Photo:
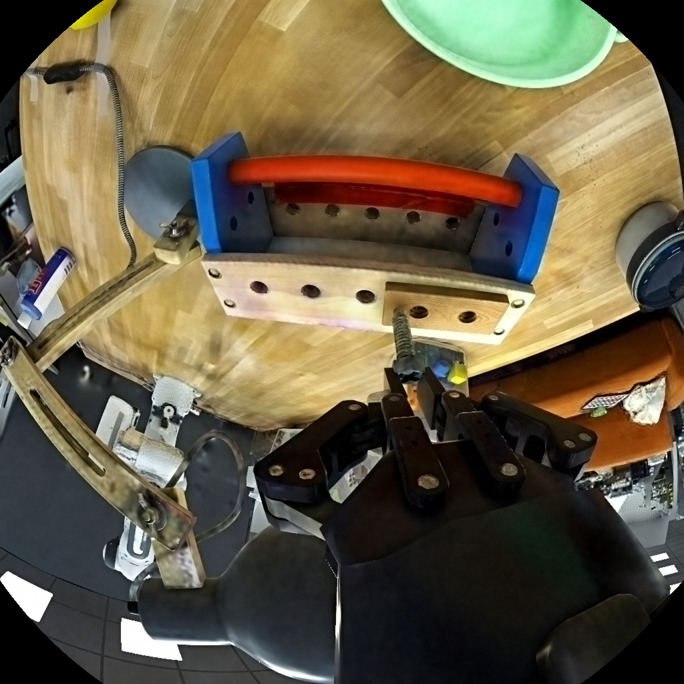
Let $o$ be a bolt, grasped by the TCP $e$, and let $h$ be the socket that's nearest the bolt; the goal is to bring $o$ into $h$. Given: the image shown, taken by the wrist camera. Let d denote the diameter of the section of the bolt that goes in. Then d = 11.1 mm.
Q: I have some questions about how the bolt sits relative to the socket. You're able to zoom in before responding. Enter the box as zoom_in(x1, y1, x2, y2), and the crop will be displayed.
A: zoom_in(350, 270, 450, 370)
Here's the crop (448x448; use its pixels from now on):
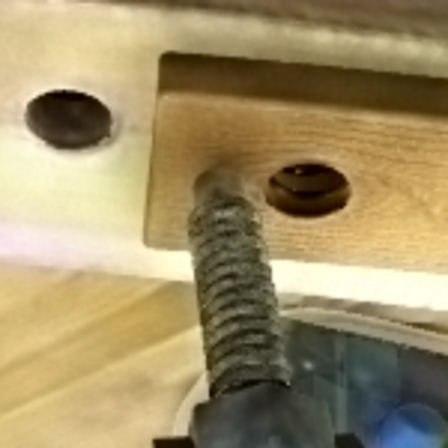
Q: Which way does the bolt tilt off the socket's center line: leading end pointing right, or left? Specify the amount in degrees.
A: 8° left
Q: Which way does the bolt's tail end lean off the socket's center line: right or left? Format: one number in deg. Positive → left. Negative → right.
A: -8
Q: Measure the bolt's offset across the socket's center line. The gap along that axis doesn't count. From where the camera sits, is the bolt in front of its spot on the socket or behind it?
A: in front
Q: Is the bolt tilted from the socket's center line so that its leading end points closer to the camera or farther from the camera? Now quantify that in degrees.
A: 1° farther
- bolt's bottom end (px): [218, 183]
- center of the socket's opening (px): [307, 192]
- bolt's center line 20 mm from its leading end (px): [234, 289]
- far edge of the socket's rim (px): [306, 218]
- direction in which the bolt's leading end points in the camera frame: [0.00, -0.82, 0.57]
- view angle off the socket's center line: 52°
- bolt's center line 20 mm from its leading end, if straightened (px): [214, 292]
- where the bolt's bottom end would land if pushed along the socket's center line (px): [218, 166]
